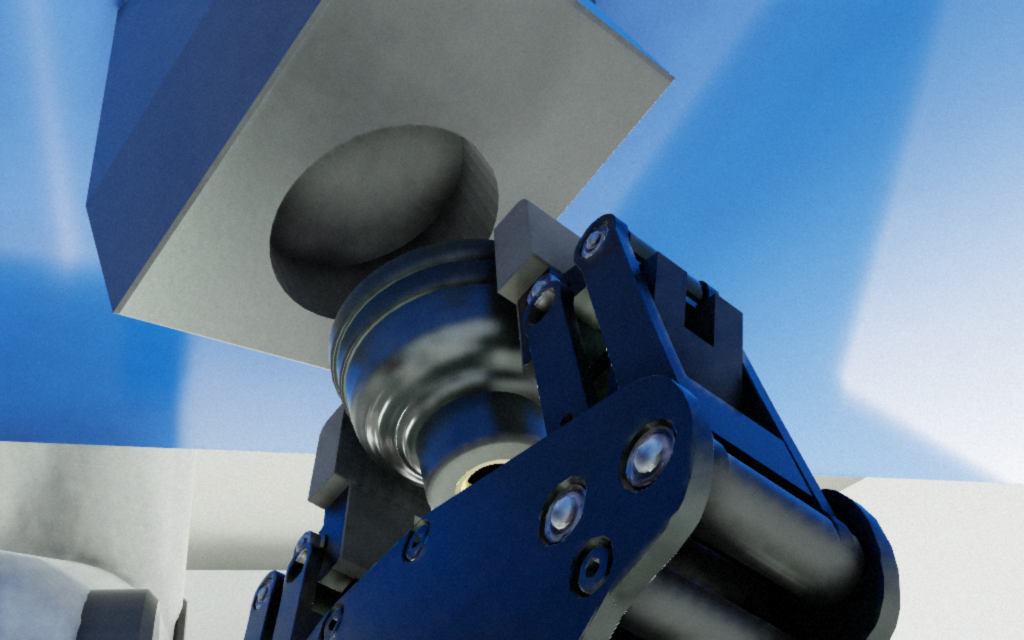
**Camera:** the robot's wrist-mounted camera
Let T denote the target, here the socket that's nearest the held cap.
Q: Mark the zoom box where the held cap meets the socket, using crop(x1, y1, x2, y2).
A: crop(150, 50, 660, 560)
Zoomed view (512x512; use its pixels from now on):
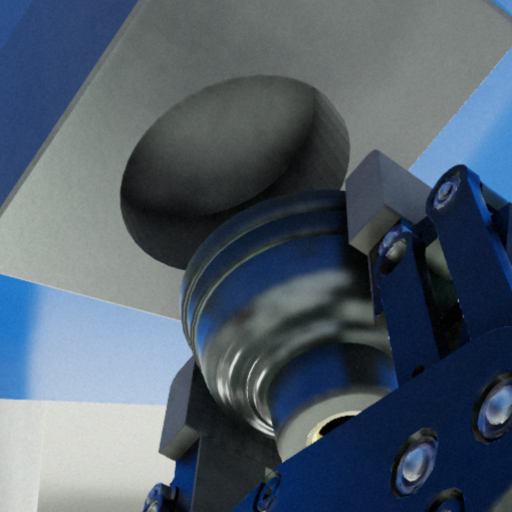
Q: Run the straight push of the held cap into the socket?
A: No. Tilt the held cap's back end 10.7° to the right and 8.3° away from the viewer, pivoting on its leading end. Then slide it straight in.
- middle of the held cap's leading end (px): (307, 290)
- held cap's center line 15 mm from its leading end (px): (324, 355)
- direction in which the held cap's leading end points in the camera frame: [-0.22, -0.65, 0.73]
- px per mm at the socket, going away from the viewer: 4.0
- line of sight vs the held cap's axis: 43.1°
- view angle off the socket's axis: 42.7°
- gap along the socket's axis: 31 mm
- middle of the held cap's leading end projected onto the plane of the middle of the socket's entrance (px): (241, 177)
